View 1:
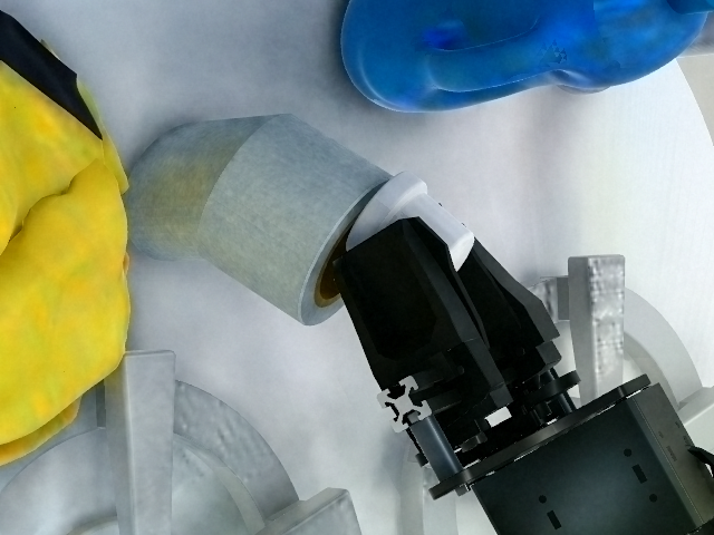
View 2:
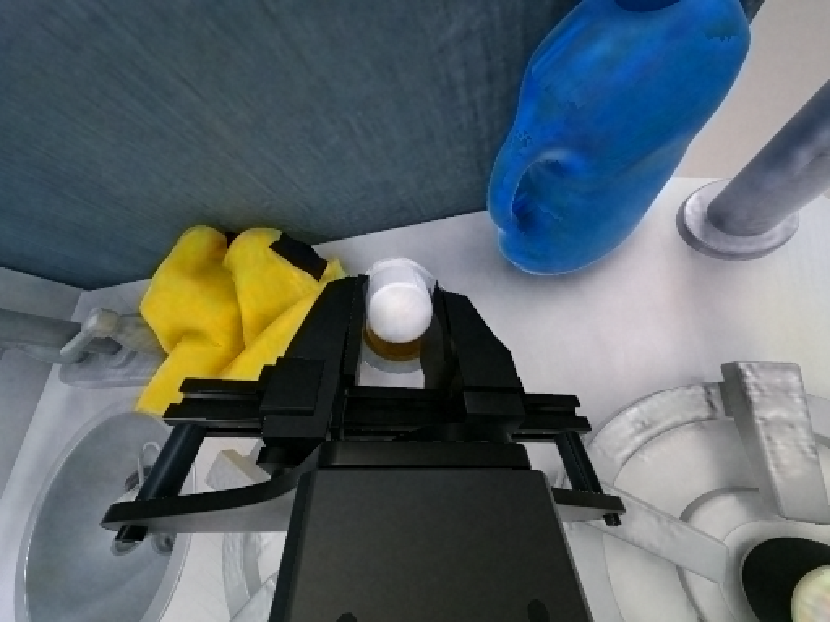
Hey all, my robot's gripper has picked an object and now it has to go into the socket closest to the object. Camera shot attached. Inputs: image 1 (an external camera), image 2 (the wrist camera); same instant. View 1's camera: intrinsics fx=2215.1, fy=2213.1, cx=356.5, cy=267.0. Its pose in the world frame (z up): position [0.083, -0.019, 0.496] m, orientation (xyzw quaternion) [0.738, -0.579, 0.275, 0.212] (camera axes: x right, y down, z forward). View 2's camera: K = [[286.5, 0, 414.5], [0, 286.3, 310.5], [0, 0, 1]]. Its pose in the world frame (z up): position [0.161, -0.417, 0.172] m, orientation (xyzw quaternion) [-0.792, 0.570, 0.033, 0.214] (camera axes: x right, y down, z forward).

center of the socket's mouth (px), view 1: (352, 253)
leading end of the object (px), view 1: (377, 211)
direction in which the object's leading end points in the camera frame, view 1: [-0.76, -0.60, 0.25]
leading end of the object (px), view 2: (395, 290)
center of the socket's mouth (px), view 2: (401, 324)
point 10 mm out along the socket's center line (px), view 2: (403, 333)
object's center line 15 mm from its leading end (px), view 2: (398, 304)
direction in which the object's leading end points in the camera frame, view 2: [-0.12, -0.38, 0.92]
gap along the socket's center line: 1.9 mm
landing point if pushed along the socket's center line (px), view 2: (395, 289)
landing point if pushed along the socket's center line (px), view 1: (371, 207)
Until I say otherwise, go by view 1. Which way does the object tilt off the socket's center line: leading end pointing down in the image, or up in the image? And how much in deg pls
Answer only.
5 degrees up
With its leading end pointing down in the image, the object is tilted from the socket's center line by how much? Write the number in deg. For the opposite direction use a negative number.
-5
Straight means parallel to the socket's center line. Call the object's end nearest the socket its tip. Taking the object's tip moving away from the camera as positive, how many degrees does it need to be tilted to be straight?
3°
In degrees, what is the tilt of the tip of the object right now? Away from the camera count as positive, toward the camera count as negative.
-3°
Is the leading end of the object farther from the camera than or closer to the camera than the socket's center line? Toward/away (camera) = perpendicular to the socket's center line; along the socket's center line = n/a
closer
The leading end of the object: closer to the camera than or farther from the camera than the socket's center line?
closer
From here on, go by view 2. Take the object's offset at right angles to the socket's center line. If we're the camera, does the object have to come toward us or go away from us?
away from us
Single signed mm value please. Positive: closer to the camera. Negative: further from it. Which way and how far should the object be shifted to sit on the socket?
-14.3
